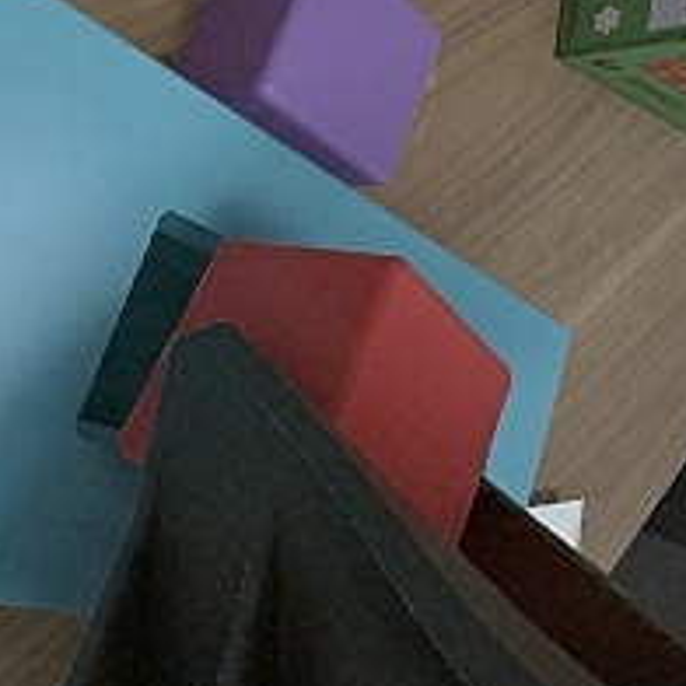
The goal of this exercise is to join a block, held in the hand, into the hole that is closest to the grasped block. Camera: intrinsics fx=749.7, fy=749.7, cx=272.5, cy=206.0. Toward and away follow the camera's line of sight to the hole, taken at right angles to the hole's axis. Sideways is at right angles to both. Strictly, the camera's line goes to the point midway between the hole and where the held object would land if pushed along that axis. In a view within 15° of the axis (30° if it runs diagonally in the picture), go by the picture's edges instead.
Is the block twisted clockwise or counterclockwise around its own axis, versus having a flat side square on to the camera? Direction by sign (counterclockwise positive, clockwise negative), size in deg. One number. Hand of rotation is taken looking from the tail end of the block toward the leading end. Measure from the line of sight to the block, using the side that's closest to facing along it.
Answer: -12
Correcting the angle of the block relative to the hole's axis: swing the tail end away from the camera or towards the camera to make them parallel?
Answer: towards
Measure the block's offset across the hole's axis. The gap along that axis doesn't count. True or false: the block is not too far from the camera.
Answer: False
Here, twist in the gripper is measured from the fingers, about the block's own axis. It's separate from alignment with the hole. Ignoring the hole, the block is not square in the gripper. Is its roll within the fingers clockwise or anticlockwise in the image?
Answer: Clockwise
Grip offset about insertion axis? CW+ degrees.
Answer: +9°
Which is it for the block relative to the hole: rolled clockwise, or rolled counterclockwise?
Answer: clockwise
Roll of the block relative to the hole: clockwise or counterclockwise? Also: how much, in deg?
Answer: clockwise, 9 deg
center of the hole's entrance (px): x=211, y=352
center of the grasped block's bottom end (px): x=241, y=382
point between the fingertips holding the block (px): x=286, y=367
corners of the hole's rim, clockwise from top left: x=164, y=205, x=322, y=287, x=253, y=486, x=69, y=435
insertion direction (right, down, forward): [-0.61, -0.03, 0.79]
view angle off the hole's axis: 35 deg
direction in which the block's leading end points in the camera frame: [-0.69, -0.04, 0.72]
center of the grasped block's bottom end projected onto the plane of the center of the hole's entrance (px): x=227, y=377
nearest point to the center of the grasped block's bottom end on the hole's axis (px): x=224, y=357
